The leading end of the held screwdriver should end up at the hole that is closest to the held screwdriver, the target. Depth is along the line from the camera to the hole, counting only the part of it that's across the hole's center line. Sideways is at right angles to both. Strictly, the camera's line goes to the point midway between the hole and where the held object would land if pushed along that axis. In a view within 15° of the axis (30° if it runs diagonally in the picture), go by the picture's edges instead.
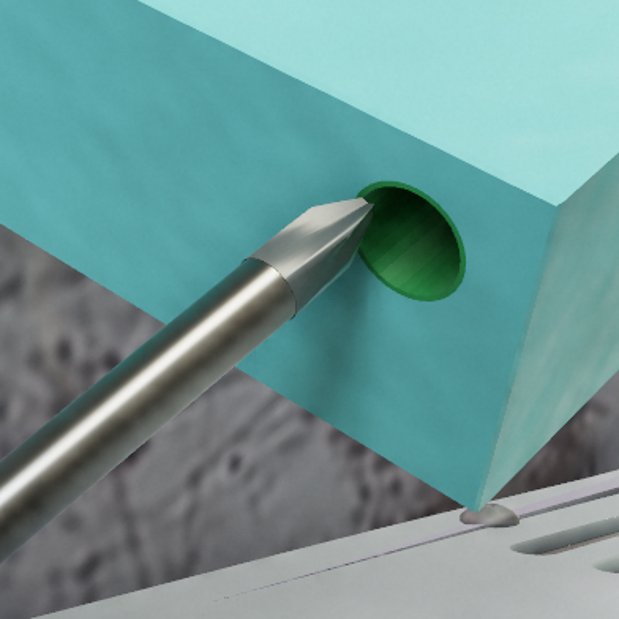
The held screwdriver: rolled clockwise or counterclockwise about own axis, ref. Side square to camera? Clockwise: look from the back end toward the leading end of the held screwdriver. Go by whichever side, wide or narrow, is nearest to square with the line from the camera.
counterclockwise
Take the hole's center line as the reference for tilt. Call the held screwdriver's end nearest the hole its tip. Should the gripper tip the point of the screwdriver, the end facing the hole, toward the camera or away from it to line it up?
Away from it
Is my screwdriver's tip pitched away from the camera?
No.
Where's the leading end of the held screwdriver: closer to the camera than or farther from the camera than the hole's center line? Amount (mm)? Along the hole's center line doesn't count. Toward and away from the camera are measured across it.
0.1 mm farther
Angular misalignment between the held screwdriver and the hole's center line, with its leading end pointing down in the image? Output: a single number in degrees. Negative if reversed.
0
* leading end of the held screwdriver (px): [367, 206]
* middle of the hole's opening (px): [406, 242]
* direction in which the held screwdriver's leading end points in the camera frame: [0.73, -0.59, 0.35]
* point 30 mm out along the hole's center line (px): [166, 446]
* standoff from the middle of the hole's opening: 0.6 mm
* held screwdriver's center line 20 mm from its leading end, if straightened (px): [210, 335]
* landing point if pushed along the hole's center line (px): [372, 202]
